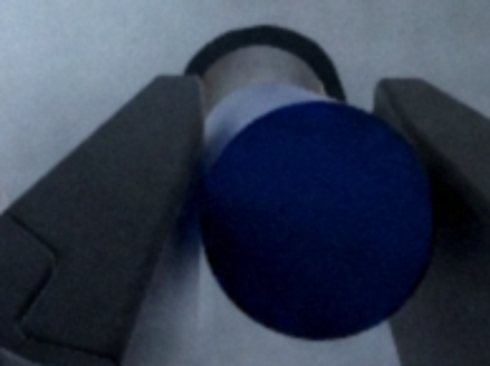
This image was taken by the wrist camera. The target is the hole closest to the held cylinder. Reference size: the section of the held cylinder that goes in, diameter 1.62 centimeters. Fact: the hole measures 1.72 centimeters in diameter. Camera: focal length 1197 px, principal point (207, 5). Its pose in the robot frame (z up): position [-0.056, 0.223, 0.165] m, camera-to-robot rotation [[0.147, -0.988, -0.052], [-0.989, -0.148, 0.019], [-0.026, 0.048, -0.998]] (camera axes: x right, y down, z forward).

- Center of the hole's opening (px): (259, 113)
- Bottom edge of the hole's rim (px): (259, 181)
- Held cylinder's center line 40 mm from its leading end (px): (304, 200)
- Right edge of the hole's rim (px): (328, 114)
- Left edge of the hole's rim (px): (191, 113)
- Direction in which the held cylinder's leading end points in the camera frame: [-0.01, 0.04, 1.00]

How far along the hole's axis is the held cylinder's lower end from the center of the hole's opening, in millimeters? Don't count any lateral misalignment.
Unclear from nearly end-on: about 9 to 25 mm. A side view would help.
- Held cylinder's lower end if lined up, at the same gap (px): (262, 139)

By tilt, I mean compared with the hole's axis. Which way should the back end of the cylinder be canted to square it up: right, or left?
It should be canted left.

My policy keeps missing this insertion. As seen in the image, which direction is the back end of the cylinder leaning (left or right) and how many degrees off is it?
Right, 2 degrees

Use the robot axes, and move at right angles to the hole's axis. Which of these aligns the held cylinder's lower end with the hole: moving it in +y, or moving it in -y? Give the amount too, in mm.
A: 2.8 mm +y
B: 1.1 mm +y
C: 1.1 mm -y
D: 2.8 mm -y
B

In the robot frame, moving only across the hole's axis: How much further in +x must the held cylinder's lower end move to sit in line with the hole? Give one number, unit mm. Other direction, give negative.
+1.7

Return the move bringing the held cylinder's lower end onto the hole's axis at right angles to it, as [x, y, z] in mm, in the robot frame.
[1.7, 1.1, 0.0]

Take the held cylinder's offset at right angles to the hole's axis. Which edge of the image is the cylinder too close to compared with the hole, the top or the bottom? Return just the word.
bottom

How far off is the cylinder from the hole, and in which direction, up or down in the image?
1.8 mm down

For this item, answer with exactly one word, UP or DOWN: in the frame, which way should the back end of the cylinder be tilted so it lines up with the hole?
DOWN

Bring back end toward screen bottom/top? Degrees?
Toward screen bottom, 5°

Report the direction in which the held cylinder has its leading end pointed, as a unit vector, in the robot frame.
[-0.09, 0.02, -1.00]
